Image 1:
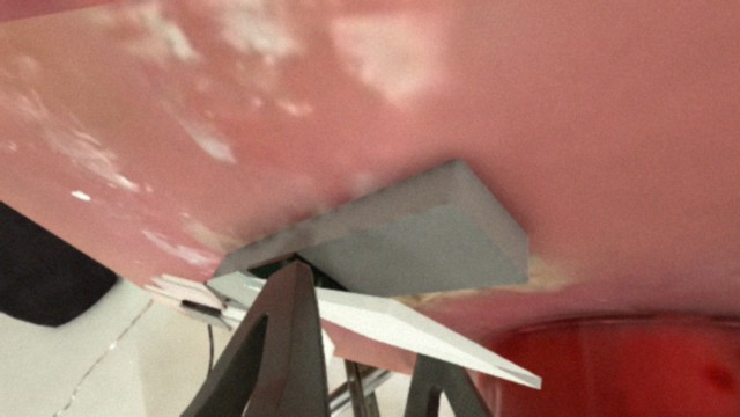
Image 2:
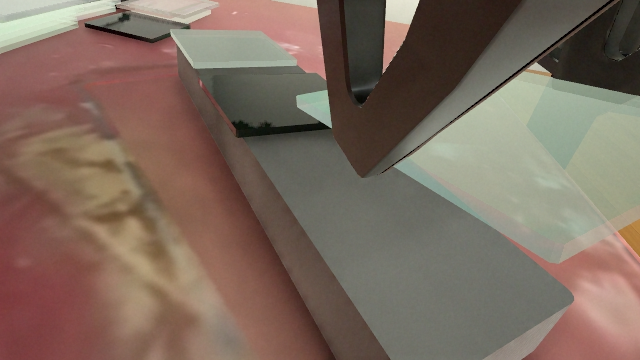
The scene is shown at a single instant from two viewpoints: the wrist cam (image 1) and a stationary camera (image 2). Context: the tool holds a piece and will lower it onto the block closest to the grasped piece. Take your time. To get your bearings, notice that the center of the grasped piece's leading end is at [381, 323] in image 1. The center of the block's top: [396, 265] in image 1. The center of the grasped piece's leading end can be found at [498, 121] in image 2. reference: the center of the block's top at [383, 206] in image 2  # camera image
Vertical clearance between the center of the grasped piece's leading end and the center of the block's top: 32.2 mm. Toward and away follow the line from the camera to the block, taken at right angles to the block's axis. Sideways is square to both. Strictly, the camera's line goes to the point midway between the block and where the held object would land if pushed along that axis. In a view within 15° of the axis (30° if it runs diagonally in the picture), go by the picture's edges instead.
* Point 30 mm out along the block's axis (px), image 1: [379, 333]
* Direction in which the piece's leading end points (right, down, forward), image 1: [0.32, -0.86, 0.40]
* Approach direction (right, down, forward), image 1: [0.27, -0.76, 0.59]
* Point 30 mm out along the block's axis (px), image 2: [412, 109]
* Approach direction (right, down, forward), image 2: [-0.15, 0.82, 0.56]
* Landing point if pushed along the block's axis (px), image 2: [451, 226]
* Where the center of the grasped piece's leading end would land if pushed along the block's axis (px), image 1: [401, 242]
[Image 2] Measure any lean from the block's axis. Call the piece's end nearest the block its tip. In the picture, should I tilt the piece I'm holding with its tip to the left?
Yes
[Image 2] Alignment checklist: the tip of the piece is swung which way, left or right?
right
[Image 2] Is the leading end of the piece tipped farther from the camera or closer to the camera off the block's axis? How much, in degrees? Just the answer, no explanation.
1° closer
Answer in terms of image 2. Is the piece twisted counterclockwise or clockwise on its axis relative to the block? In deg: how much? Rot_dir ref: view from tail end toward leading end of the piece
1° clockwise
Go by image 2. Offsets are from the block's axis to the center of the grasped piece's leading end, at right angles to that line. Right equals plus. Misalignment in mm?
19.2 mm
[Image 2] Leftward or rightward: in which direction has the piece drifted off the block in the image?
Rightward
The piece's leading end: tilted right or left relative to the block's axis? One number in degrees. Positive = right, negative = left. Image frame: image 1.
3
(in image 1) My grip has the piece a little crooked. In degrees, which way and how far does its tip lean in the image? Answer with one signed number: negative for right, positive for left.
-3°
